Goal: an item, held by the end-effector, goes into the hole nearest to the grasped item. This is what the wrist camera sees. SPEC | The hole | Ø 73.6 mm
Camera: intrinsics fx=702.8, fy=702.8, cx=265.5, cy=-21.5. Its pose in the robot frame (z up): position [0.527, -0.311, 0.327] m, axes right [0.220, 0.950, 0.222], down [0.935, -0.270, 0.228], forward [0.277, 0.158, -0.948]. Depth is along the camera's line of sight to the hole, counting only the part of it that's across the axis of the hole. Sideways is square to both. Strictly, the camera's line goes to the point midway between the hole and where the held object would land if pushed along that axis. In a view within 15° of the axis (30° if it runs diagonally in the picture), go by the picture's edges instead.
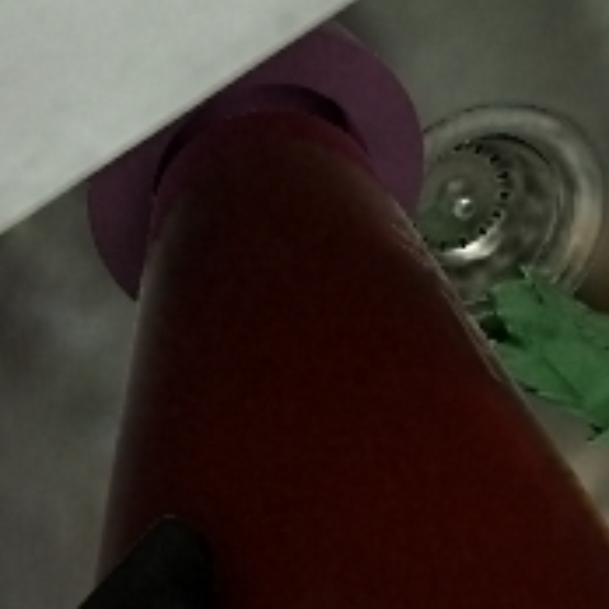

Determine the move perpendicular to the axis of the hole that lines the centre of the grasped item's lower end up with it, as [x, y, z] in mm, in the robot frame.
[3.5, 2.5, 0.0]
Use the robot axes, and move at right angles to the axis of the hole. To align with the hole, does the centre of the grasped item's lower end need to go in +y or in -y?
+y
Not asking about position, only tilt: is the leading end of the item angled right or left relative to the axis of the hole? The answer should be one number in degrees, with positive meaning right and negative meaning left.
6.2
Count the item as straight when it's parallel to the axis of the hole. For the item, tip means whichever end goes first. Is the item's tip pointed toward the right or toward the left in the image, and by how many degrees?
Toward the right, 6.2°
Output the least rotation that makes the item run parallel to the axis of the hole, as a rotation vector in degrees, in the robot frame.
[-6, -2, 0]
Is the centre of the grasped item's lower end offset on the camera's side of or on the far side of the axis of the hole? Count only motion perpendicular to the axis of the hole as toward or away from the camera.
camera's side
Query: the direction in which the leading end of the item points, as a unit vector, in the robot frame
[-0.03, 0.11, -0.99]
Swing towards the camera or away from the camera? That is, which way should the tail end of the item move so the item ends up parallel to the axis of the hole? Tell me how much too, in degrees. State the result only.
towards, 0.7 degrees
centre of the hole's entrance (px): (265, 188)
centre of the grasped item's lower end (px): (267, 209)
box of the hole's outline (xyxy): [152, 83, 369, 285]
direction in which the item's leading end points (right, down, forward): [-0.13, -0.28, 0.95]
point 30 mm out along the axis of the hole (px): (288, 240)
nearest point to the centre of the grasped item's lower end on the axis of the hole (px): (277, 216)
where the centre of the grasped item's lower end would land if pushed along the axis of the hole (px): (255, 181)
